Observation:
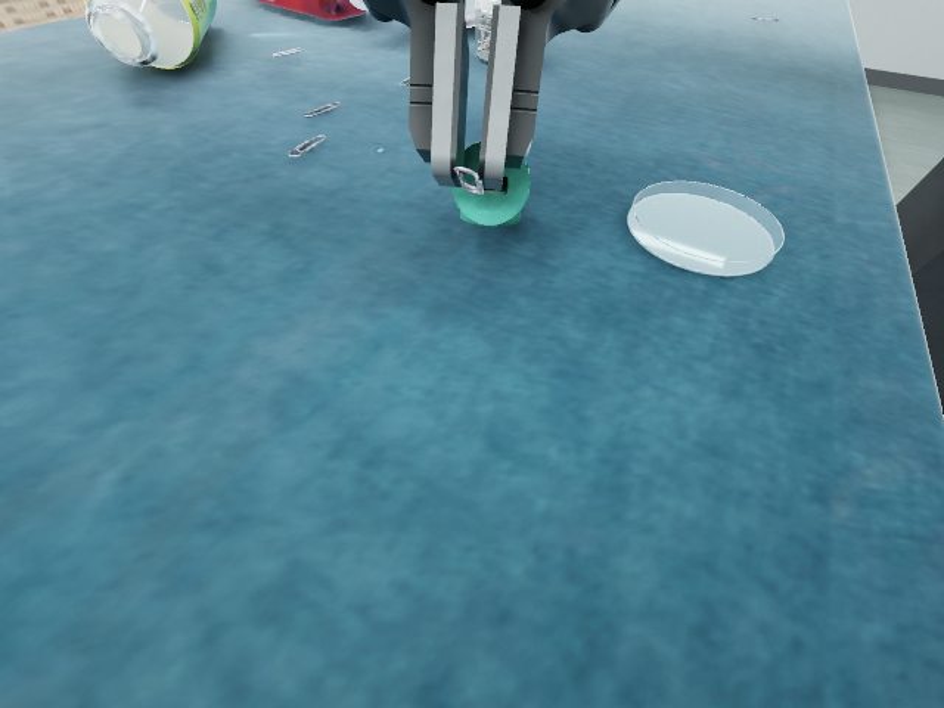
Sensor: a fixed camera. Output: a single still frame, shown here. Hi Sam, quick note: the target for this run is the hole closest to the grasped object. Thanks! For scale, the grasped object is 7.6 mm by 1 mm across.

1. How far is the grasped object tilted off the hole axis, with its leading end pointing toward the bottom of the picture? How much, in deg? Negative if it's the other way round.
13
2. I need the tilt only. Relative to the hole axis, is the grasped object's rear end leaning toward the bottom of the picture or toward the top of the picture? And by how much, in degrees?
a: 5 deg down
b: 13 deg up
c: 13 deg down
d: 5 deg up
b
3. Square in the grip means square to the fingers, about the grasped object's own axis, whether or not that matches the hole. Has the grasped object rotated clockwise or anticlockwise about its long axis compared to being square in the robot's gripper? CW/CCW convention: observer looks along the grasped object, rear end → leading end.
Clockwise
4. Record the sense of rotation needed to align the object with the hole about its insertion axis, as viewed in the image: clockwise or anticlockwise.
anticlockwise
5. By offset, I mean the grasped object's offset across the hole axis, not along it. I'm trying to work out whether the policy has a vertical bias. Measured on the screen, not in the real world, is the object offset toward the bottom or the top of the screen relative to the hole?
Bottom
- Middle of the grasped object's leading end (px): (473, 191)
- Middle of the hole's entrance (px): (490, 184)
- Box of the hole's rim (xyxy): [472, 174, 509, 194]
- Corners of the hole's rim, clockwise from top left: (473, 174), (509, 176), (507, 194), (472, 192)
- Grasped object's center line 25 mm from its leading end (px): (467, 173)
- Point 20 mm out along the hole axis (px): (488, 187)
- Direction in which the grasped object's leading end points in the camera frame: [0.06, -0.24, 0.97]
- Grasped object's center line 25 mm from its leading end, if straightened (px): (467, 197)
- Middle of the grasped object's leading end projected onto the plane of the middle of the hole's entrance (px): (474, 190)
